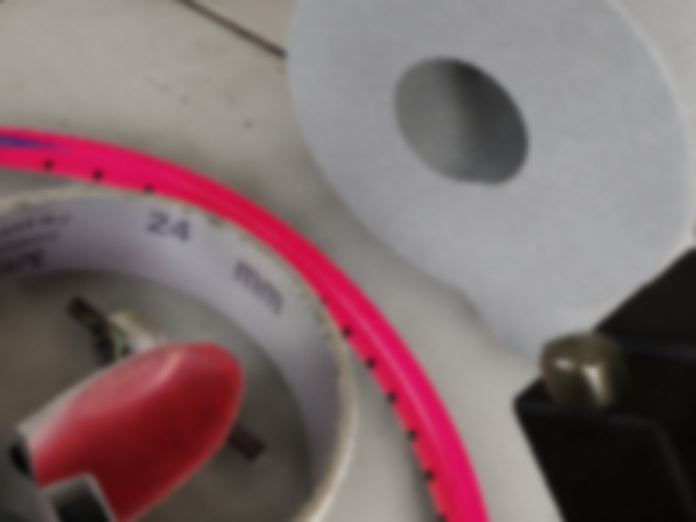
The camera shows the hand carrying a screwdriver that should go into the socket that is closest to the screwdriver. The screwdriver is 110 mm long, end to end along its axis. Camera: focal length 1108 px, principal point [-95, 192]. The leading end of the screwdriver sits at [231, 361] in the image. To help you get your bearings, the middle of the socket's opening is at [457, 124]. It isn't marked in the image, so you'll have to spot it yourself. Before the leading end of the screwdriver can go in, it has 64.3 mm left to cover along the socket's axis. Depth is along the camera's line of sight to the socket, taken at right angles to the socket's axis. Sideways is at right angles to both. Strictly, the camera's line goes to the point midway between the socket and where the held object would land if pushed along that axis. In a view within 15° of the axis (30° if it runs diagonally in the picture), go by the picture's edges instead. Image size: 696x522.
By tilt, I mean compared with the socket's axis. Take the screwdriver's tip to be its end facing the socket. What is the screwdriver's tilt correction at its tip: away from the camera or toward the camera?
The tip needs 3° away from the camera.
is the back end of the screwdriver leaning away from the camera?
yes
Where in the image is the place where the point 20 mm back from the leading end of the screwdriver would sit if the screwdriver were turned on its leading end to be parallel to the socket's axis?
[138, 431]
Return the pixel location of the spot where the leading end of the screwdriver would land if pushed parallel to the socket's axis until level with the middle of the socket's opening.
[486, 169]
